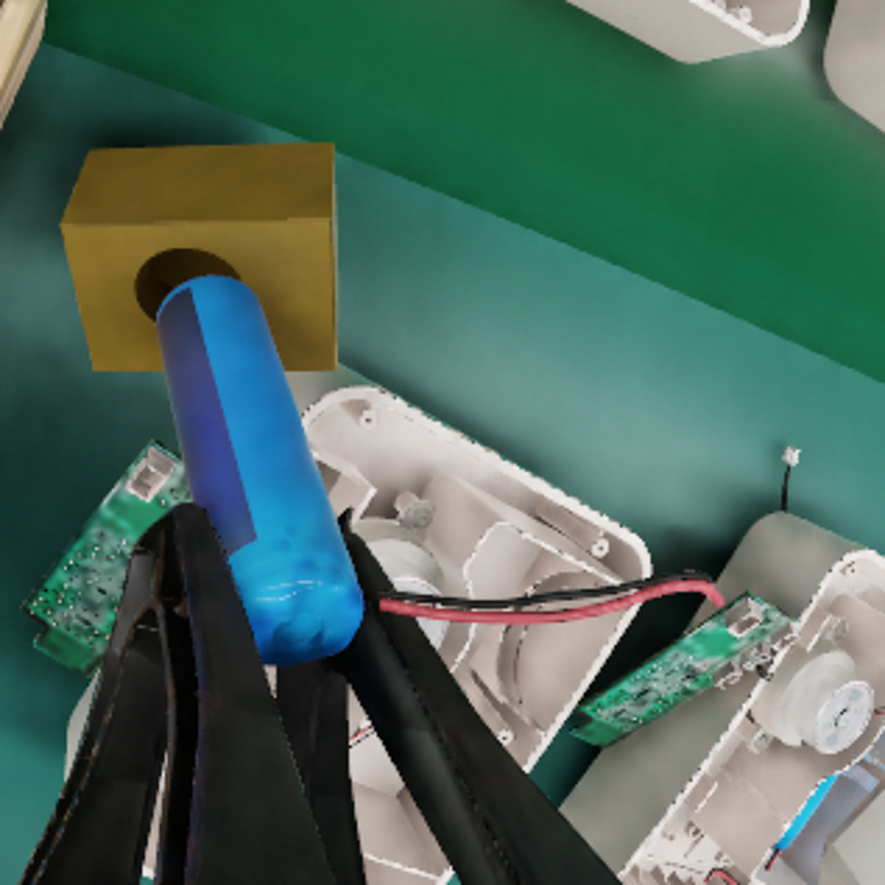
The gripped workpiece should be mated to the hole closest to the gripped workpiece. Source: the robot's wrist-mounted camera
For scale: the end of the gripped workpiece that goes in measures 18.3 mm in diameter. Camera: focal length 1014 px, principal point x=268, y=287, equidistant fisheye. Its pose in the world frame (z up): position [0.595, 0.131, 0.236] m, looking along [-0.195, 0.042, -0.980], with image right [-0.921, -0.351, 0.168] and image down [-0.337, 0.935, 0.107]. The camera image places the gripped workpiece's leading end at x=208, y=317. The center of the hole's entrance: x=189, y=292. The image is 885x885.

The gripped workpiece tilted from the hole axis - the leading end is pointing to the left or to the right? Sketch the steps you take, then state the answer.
Leading end at x=208, y=317
50 mm back along its center line: x=270, y=538
If it were straight, that would be at x=169, y=555
The difference has a component of 95.9 px to the right
At about 7.45 px/mm, that's 95.9 / 7.45 = 12.9 mm
Its tail end leans asin(12.9 / 50) = 15° that way, so its leading end points to the left
Answer: Left
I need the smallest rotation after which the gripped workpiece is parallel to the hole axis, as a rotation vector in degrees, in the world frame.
[-9, 11, -8]
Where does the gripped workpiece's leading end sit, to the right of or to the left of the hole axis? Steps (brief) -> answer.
Leading end at x=208, y=317, hole at x=189, y=292
Gap along the axis ≈ 2.9 mm
Pushed straight in, it lands at x=210, y=306
Its miss has a component of 22.6 px to the right
Scale that way ≈ 5.83 px/mm
Offset = 22.6 / 5.83 = 3.9 mm
Answer: Right
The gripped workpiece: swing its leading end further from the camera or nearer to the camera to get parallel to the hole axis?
Nearer
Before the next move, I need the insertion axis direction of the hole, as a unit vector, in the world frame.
[0.00, -0.57, -0.82]
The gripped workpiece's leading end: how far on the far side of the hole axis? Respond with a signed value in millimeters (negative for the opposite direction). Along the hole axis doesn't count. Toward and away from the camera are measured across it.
2.1
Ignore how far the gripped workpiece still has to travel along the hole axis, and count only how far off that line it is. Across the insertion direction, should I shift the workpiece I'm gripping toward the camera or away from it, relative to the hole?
I should shift it toward the camera.
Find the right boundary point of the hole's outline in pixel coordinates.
x=244, y=302
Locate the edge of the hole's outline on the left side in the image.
x=134, y=282
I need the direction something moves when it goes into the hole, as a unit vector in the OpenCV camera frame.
[0.06, -0.62, 0.78]
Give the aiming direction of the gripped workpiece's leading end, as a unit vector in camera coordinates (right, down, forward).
[-0.21, -0.57, 0.79]
